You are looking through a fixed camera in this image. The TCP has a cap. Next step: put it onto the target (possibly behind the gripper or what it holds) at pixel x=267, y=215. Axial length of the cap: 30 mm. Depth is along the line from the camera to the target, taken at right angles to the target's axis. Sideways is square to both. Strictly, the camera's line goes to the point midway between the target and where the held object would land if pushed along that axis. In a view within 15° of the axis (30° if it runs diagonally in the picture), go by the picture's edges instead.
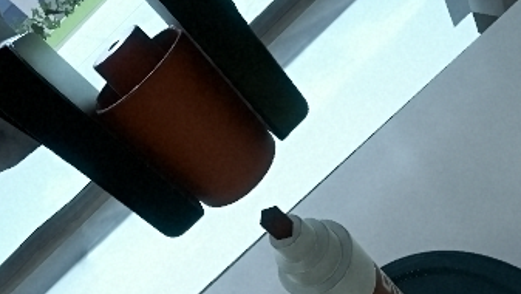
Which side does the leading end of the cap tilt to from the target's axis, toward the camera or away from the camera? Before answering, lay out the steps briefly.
If it were straight, the cap would be seen about 55° from end-on
It's seen about 58° from end-on
Its tail end leans 58 - 55 = 3° away from the camera, so its leading end points toward the camera
So: toward
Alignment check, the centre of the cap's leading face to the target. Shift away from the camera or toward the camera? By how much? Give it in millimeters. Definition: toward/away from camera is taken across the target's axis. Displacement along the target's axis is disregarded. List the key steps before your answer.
Leading end at (236, 168), target at (267, 215)
Gap along the axis ≈ 7.1 mm
Pushed straight on, it lands at (257, 188)
Its miss has a component of 25.5 px away from the camera
Scale that way ≈ 3.43 px/mm
Offset = 25.5 / 3.43 = 7.4 mm
So: toward, 7.4 mm
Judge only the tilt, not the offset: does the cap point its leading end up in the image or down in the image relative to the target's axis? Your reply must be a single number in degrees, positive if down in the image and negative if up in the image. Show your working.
Leading end at (236, 168)
30 mm back along its center line: (114, 46)
If it were straight, that would be at (113, 50)
The difference has a component of 4.0 px up in the image
At about 6.81 px/mm, that's 4.0 / 6.81 = 0.6 mm
Its tail end leans asin(0.6 / 30) = 1° that way, so its leading end points down in the image
So: 1
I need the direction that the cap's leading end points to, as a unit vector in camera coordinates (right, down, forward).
[0.60, 0.60, 0.53]
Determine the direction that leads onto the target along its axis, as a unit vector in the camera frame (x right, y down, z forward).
[0.59, 0.57, 0.58]
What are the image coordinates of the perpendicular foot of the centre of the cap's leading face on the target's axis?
(245, 194)
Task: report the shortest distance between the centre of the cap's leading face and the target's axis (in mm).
7.8 mm
